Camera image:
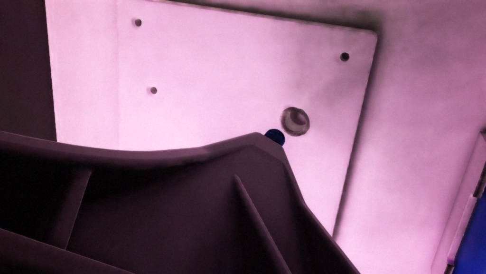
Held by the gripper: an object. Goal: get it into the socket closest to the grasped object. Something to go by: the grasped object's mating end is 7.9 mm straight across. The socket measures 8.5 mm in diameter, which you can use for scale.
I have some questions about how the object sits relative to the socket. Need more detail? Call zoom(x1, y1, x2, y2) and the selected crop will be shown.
zoom(240, 70, 340, 170)
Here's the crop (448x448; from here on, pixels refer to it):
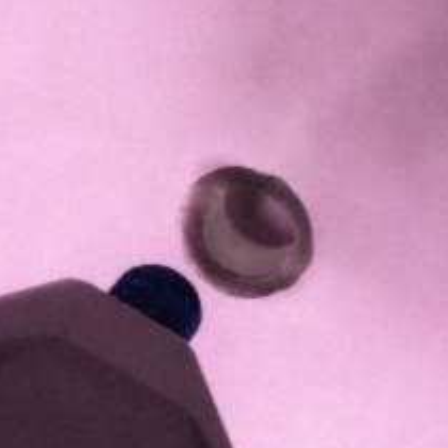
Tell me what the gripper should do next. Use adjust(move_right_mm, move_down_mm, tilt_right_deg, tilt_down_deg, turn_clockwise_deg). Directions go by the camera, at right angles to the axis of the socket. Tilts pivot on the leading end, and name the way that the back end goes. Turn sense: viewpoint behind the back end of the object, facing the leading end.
adjust(3.4, -0.7, 1, -1, 0)
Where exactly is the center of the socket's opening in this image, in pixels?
[247, 234]
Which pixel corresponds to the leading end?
[156, 306]
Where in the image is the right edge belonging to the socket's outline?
[294, 239]
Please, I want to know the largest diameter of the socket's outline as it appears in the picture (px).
94 px
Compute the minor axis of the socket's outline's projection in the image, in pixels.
86 px
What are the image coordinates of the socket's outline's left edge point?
[201, 229]
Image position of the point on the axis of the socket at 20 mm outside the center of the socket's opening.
[193, 308]
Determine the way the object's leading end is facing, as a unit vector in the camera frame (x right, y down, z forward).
[0.35, -0.35, 0.87]
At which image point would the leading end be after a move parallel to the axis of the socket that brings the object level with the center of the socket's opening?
[211, 237]
